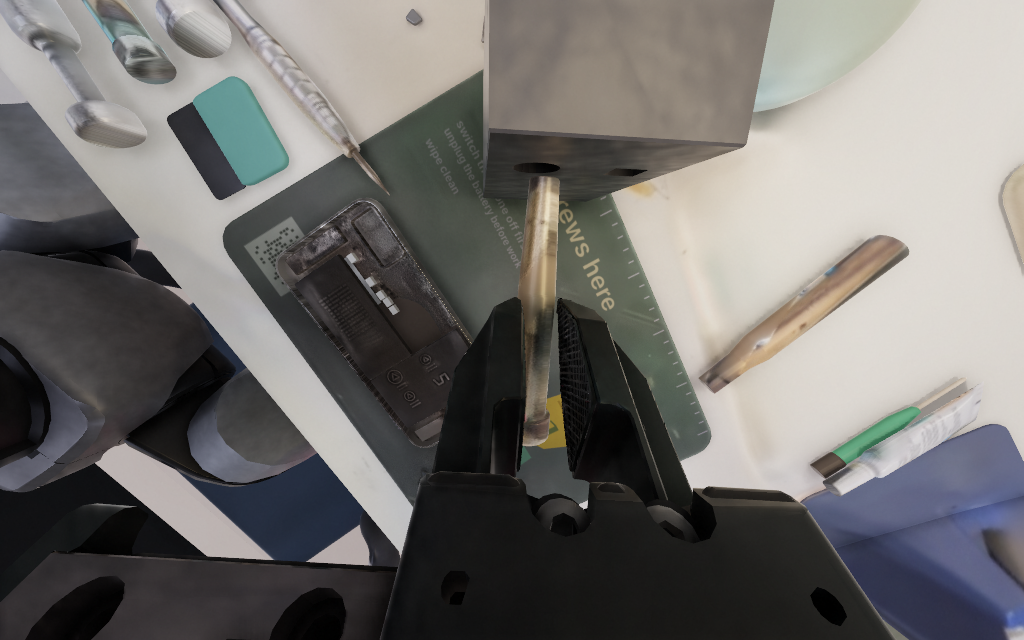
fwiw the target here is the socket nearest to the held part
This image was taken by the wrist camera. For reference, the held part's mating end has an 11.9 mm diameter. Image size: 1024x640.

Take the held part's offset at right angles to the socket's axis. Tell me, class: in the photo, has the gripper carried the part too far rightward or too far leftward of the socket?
It has carried it too far rightward.
